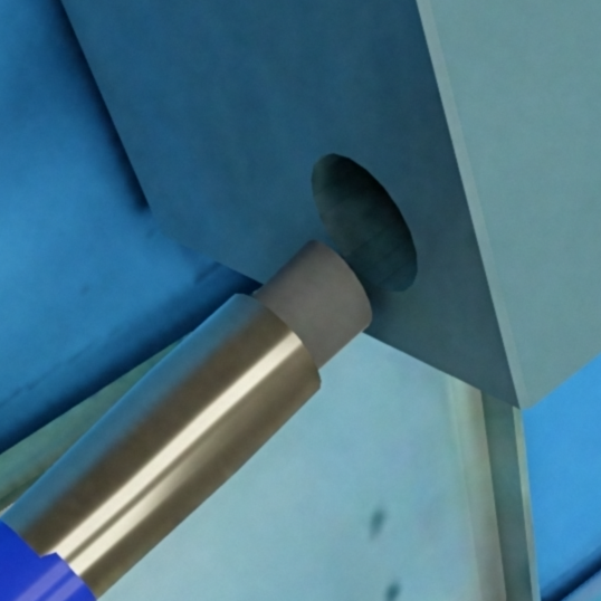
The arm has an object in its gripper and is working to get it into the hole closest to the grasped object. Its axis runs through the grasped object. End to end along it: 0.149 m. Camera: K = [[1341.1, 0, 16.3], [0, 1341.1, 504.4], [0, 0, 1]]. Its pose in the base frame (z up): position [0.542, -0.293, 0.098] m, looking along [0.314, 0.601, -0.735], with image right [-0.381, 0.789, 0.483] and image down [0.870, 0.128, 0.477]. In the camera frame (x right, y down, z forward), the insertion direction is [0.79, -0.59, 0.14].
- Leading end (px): (338, 284)
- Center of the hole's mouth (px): (363, 224)
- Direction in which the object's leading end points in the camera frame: [0.73, -0.68, 0.08]
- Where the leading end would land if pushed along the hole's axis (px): (358, 268)
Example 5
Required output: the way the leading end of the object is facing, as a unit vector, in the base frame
[-0.85, 0.53, -0.04]
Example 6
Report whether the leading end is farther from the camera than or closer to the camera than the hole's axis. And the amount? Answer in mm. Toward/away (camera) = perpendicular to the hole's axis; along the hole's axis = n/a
4.4 mm farther
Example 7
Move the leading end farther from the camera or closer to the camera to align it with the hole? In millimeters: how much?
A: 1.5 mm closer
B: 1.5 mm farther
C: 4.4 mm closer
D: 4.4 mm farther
C
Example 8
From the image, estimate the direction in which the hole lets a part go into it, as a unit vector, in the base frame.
[-0.78, 0.63, 0.00]
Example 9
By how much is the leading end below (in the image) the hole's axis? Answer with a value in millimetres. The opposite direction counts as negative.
2.2
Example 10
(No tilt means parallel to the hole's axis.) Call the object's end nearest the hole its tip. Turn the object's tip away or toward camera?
away
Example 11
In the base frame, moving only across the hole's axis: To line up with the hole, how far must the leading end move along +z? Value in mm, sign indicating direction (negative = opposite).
1.8
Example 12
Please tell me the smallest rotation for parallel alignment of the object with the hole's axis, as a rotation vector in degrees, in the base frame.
[1, 2, -7]
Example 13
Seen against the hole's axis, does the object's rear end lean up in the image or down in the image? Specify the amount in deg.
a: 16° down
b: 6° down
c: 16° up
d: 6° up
b
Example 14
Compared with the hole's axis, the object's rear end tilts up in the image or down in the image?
Down
